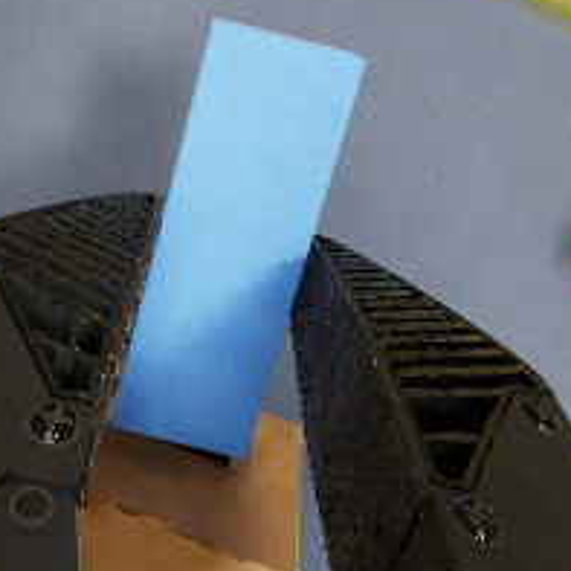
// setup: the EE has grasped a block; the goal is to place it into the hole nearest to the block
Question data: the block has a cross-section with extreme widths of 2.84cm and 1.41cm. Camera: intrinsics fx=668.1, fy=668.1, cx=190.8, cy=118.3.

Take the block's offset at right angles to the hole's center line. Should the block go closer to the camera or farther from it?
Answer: Farther
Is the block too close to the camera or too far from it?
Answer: Too close
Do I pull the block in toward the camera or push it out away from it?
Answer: Push it out away from the camera, 7 mm.
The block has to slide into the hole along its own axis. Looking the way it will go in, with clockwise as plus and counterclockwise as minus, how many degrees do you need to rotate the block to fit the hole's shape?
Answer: +8°
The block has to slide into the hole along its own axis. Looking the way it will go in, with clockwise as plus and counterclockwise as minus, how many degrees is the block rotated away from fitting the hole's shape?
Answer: -8°
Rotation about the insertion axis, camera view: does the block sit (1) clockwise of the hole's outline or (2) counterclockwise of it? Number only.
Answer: 2
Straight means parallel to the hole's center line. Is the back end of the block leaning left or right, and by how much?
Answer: Left, 3°
